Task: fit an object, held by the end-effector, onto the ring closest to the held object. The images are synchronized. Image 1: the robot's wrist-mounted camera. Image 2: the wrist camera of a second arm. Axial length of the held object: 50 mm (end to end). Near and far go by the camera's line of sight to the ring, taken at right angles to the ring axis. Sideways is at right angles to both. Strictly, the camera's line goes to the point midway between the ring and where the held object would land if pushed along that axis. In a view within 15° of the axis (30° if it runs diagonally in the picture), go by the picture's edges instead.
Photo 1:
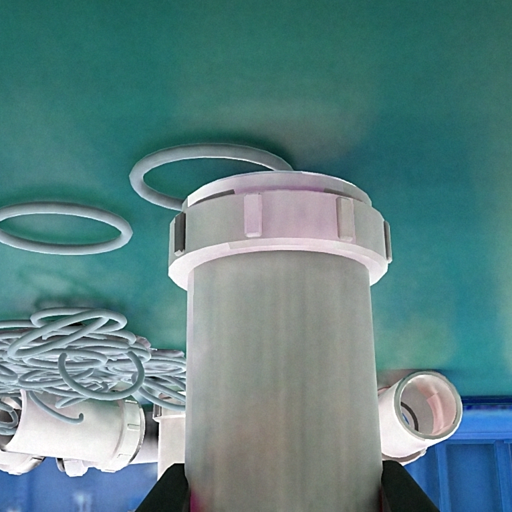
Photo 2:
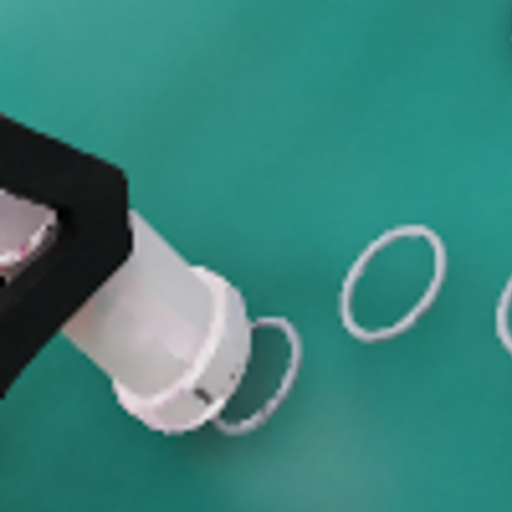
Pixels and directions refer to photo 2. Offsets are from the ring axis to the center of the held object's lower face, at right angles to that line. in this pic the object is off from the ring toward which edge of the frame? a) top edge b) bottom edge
b
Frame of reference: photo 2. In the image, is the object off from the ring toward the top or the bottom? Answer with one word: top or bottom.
bottom
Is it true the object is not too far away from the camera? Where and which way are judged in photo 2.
No
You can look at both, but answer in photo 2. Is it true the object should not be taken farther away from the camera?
Yes
